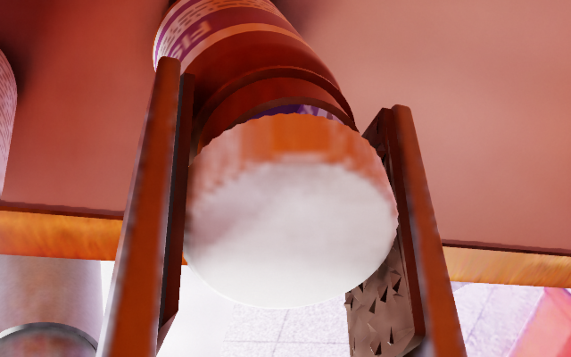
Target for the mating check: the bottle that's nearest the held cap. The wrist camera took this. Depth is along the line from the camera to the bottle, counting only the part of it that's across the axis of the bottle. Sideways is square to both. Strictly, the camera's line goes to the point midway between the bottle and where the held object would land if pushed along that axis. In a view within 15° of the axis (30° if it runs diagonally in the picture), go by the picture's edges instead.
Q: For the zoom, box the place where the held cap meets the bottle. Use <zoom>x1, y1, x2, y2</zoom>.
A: <zoom>80, 0, 390, 310</zoom>
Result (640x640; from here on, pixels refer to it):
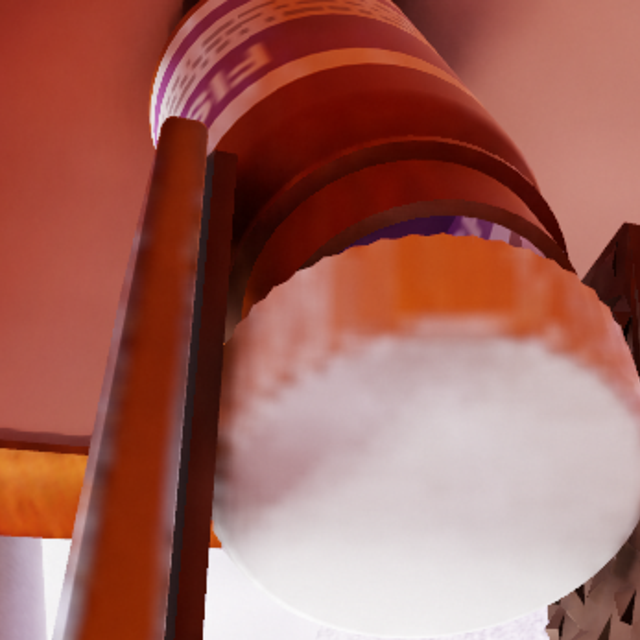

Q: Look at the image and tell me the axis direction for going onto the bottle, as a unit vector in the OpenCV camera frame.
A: [-0.26, -0.50, 0.82]

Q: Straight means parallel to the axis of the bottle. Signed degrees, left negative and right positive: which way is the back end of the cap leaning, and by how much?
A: -12°

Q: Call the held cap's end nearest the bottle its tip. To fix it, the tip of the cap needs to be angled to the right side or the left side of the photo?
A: It needs to be angled to the left side.

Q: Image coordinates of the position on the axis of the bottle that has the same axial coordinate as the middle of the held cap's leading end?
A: (449, 397)

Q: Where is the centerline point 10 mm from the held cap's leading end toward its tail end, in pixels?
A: (435, 492)

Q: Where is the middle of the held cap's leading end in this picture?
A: (422, 409)

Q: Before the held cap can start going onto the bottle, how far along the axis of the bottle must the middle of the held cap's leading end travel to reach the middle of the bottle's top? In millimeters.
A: 7.0 mm

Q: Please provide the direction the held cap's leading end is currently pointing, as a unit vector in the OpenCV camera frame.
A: [-0.11, -0.64, 0.76]

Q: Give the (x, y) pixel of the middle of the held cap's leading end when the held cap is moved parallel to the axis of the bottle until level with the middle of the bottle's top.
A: (402, 369)

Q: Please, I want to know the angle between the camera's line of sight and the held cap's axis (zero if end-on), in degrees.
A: 42 deg

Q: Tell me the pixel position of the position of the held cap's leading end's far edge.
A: (493, 539)

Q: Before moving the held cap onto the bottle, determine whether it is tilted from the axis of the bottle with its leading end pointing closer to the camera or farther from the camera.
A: Closer

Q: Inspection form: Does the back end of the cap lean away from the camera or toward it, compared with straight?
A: The back end leans 5° away from the camera.
